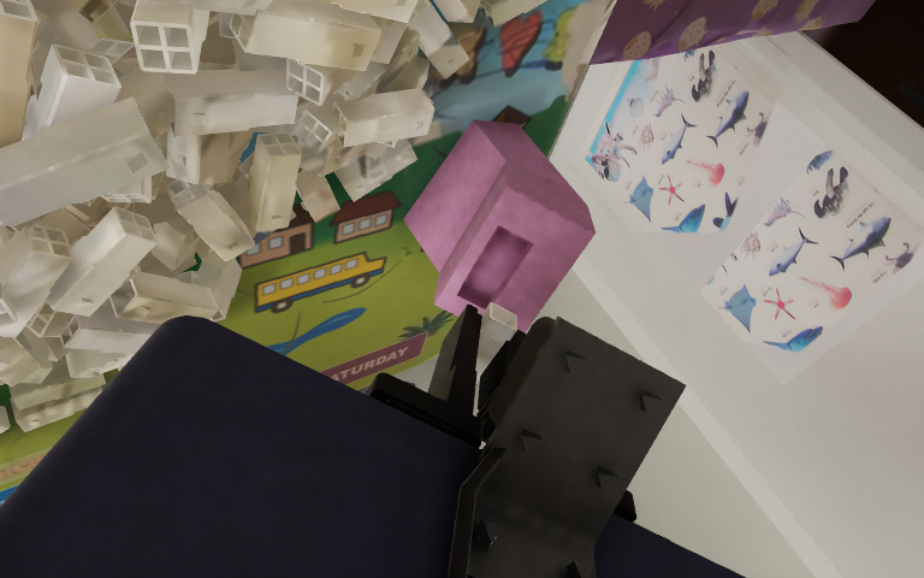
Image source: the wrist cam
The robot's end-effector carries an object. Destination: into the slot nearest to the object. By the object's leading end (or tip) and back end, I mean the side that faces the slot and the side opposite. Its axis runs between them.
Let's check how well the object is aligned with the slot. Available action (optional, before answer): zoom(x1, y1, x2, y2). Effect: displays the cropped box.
zoom(340, 190, 590, 440)
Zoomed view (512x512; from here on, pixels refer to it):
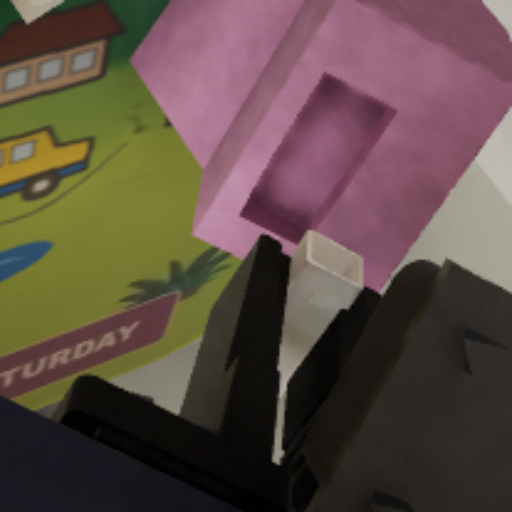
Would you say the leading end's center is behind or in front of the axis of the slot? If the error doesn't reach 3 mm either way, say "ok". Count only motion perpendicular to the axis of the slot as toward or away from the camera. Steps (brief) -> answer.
Leading end at [292, 304], slot at [314, 163]
Gap along the axis ≈ 20.7 mm
Pushed straight in, it lands at [296, 237]
Its miss has a component of 73.9 px away from the viewer
Scale that way ≈ 5.24 px/mm
Offset = 73.9 / 5.24 = 14.1 mm
Final answer: behind
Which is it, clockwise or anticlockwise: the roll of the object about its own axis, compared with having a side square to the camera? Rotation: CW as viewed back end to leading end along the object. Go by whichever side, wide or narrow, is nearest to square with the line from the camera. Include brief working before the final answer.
Across its leading end, its midline runs from [266, 290] to [319, 317]
Square to the camera, that would run from [262, 302] to [323, 306]
So it's rolled about 27° clockwise
Final answer: clockwise
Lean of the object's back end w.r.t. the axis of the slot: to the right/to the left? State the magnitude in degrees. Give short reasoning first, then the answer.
Leading end at [292, 304]
10 mm back along its center line: [290, 340]
If it were straight, that would be at [291, 341]
The difference has a component of 0.8 px to the left
At about 6.69 px/mm, that's 0.8 / 6.69 = 0.1 mm
Its back end leans asin(0.1 / 10) = 1° that way, so its leading end points to the right
Final answer: 1 degree left
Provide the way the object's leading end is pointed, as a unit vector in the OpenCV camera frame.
[0.07, -0.47, 0.88]
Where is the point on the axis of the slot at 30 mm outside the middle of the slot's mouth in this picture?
[312, 258]
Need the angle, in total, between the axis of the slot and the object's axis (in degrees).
1
